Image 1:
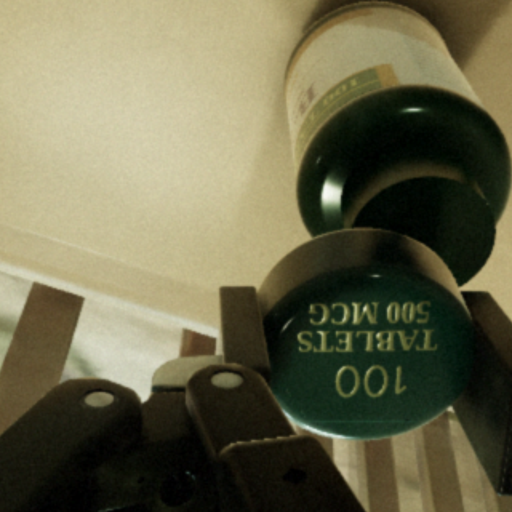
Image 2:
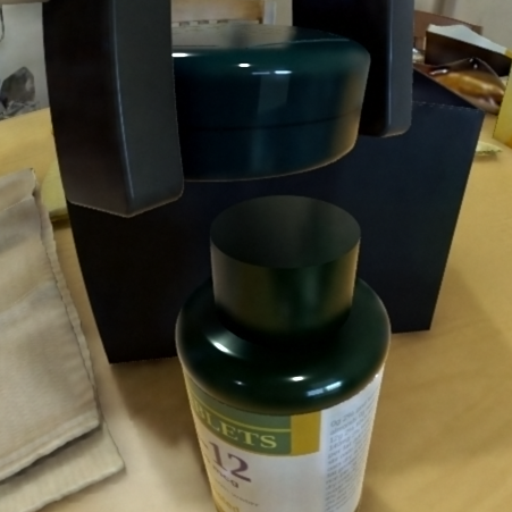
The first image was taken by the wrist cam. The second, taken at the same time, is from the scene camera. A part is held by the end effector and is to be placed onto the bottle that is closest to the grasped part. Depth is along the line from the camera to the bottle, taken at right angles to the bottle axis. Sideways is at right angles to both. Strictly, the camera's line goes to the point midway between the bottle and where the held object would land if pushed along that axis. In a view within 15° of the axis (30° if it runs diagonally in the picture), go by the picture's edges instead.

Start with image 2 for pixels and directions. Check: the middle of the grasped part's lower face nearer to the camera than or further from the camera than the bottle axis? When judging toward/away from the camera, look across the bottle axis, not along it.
Nearer

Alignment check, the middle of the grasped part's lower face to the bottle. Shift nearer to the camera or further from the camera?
Further

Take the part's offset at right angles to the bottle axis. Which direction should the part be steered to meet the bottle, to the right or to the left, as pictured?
It should be steered to the right.
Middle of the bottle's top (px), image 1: (421, 240)
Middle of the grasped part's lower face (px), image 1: (354, 313)
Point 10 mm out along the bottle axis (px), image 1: (430, 265)
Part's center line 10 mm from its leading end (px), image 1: (361, 345)
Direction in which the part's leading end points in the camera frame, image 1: [0.08, -0.52, 0.85]
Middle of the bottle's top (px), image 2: (285, 227)
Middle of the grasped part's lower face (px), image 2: (229, 133)
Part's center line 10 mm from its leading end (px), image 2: (232, 71)
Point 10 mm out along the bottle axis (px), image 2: (287, 181)
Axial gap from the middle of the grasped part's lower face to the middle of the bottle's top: 24 mm
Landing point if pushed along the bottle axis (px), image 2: (231, 263)
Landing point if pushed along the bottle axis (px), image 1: (342, 249)
